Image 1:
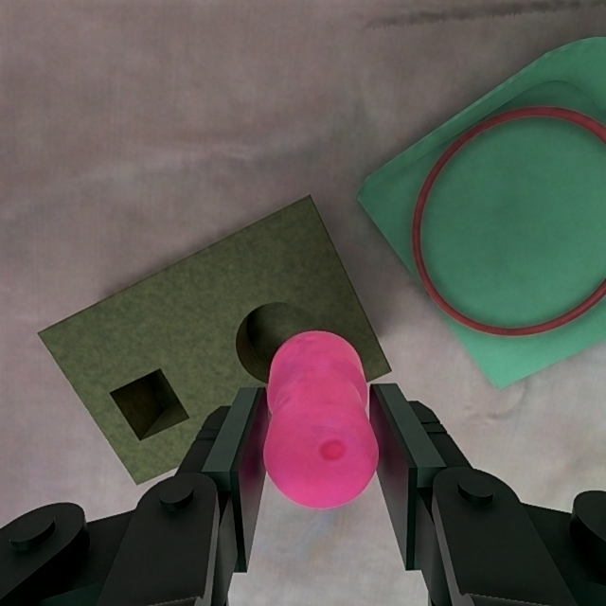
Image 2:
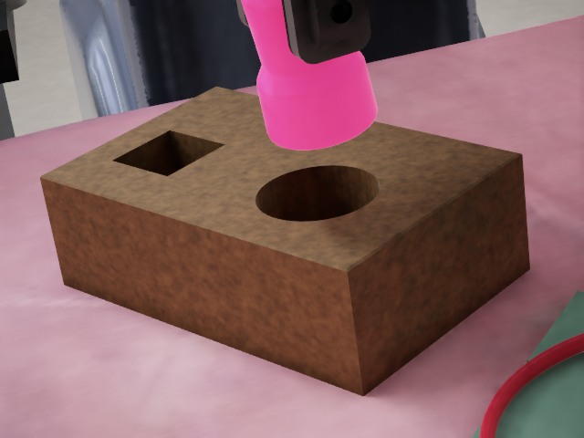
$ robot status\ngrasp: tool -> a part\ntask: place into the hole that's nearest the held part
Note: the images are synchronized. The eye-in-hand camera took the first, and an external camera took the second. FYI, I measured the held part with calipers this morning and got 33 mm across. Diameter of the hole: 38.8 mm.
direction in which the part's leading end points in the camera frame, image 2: [0.22, 0.86, 0.47]
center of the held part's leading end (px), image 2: (323, 126)
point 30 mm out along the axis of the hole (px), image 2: (305, 103)
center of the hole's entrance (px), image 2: (317, 192)
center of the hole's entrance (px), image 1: (279, 344)
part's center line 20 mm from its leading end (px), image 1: (317, 401)

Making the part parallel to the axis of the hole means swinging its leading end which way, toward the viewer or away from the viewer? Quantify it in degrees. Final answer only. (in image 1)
away, 6°

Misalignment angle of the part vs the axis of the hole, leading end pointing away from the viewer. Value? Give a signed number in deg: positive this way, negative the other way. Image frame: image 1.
-6
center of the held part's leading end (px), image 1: (316, 370)
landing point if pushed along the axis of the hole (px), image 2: (334, 211)
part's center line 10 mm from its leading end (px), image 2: (316, 95)
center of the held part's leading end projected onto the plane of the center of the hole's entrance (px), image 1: (313, 346)
